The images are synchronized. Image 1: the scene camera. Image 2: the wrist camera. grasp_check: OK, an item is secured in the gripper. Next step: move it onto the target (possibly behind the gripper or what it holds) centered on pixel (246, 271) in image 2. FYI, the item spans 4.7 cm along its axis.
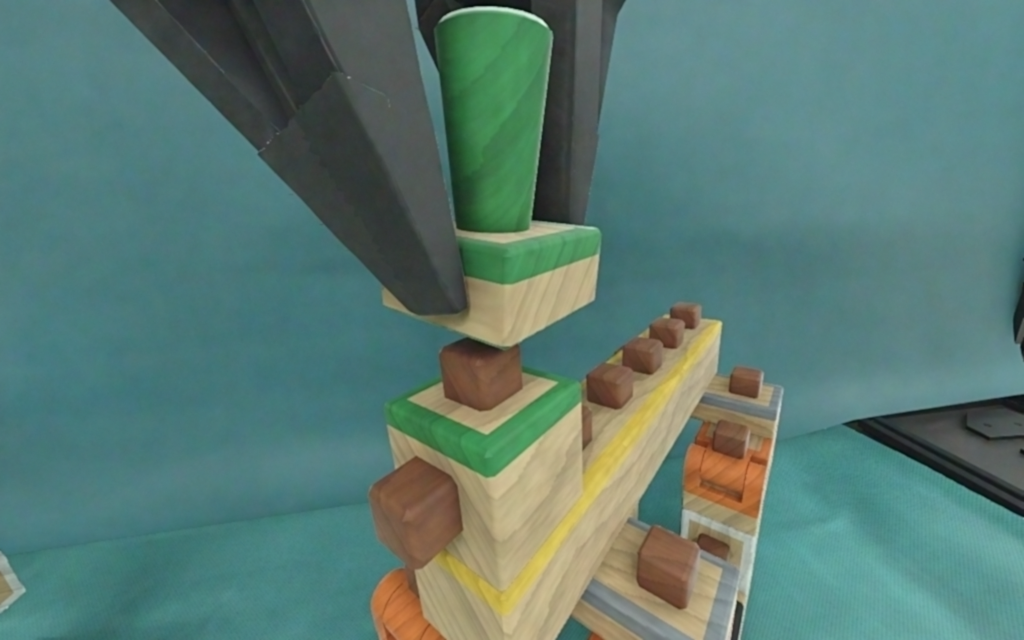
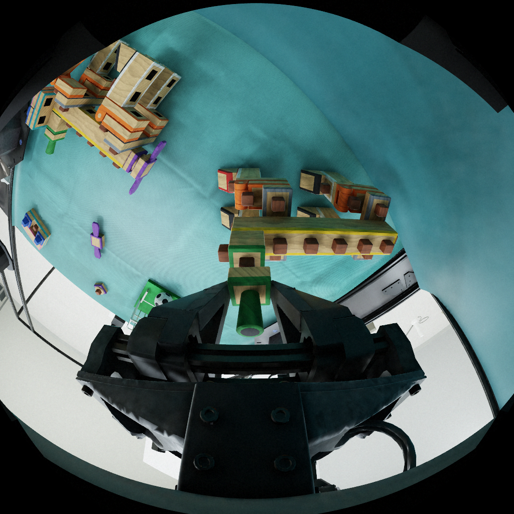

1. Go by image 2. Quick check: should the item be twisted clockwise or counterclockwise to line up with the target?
clockwise

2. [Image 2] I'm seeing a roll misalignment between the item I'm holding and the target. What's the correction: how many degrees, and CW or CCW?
2° CW

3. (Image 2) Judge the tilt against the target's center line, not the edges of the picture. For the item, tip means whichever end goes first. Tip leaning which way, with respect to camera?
Toward the camera.

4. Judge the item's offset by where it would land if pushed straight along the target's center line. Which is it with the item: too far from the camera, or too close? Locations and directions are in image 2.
Too far from the camera, 2.0 mm.

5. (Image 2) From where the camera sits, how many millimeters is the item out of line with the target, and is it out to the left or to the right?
3.0 mm, to the right

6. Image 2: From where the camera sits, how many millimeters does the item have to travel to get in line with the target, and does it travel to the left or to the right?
3.0 mm, to the left

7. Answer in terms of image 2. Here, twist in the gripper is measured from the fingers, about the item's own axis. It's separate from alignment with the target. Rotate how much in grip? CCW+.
-2°
